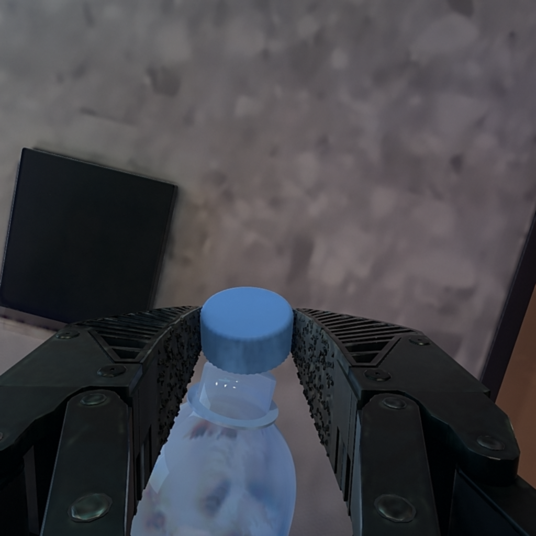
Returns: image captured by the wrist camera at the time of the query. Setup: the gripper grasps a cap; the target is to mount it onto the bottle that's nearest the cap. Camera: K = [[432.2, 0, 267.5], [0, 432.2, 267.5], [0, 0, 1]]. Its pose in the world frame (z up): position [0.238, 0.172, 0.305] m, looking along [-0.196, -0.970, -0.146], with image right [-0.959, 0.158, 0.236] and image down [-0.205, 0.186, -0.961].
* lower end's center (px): (246, 343)
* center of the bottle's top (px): (240, 373)
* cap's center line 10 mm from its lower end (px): (247, 319)
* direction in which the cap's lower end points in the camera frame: [-0.04, 0.87, 0.48]
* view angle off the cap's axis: 51°
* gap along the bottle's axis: 10.6 mm
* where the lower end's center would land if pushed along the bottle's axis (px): (239, 372)
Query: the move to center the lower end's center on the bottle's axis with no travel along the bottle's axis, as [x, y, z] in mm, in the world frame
[-0.2, 0.5, 0.0]
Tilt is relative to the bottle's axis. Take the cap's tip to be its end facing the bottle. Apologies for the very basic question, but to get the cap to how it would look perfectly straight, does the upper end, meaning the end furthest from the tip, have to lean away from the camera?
Yes
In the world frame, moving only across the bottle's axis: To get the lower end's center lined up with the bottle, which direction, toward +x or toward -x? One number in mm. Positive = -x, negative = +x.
0.2
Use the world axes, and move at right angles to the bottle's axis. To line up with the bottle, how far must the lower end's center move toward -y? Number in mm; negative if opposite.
-0.5
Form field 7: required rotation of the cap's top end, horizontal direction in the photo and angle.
Right, 10°
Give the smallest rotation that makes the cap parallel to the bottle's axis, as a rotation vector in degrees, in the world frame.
[18, -14, 0]
